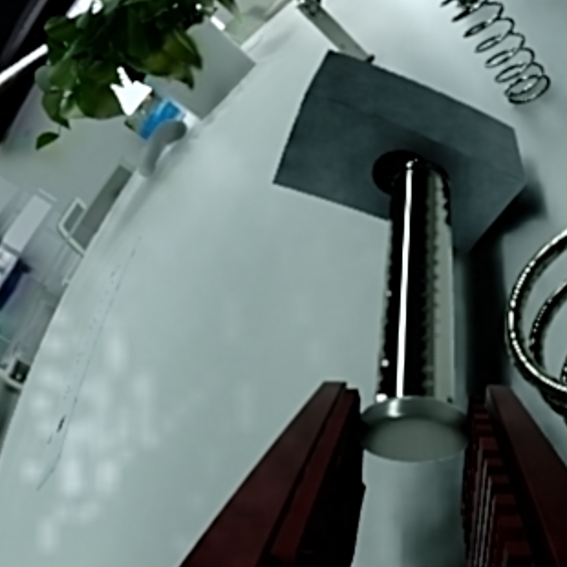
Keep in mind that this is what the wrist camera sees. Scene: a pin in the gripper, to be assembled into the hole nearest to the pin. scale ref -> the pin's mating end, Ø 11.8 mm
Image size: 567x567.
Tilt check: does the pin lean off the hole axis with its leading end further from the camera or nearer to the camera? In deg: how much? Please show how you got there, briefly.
If it were straight, the pin would be seen about 34° from end-on
It's seen about 37° from end-on
Its rear end leans 37 - 34 = 3° further from the camera, so its leading end points nearer to the camera
Answer: 3° nearer
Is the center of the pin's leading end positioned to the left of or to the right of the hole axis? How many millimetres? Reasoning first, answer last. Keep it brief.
Leading end at (420, 181), hole at (401, 174)
Gap along the axis ≈ 2.5 mm
Pushed straight in, it lands at (421, 175)
Its miss has a component of 19.9 px to the right
Scale that way ≈ 4.74 px/mm
Offset = 19.9 / 4.74 = 4.2 mm
Answer: 4.2 mm right
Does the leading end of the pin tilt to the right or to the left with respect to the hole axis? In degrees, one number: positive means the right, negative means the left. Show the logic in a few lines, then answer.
Leading end at (420, 181)
50 mm back along its center line: (414, 385)
If it were straight, that would be at (410, 377)
The difference has a component of 5.1 px to the right
At about 6.73 px/mm, that's 5.1 / 6.73 = 0.8 mm
Its rear end leans asin(0.8 / 50) = 1° that way, so its leading end points to the left
Answer: -1
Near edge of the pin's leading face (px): (423, 159)
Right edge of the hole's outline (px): (430, 176)
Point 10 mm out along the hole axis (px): (398, 201)
